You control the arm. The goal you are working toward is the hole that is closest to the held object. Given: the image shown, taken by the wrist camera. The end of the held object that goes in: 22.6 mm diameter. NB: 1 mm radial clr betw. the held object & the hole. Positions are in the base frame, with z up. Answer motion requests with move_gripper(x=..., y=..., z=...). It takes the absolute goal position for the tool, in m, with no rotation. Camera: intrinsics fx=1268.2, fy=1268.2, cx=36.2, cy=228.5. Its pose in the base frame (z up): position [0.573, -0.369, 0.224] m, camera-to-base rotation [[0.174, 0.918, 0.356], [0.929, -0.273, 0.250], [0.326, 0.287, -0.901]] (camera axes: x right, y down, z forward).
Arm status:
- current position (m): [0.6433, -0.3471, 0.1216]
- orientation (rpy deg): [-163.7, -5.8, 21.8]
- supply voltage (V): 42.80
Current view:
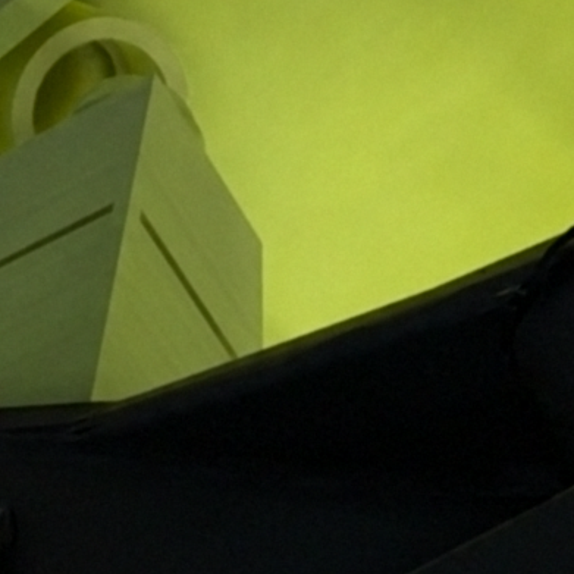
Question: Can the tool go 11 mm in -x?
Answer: move_gripper(x=0.6323, y=-0.3471, z=0.1216)

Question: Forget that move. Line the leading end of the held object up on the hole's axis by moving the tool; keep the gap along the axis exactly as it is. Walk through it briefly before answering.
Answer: Now at [0.6433, -0.3471, 0.1216]
Move by [-0.0008, 0.0000, 0.0000]
x: 0.6433 - 0.0008 = 0.6425
y: -0.3471 + 0.0000 = -0.3471
z: 0.1216 + 0.0000 = 0.1216
Final answer: move_gripper(x=0.6425, y=-0.3471, z=0.1216)
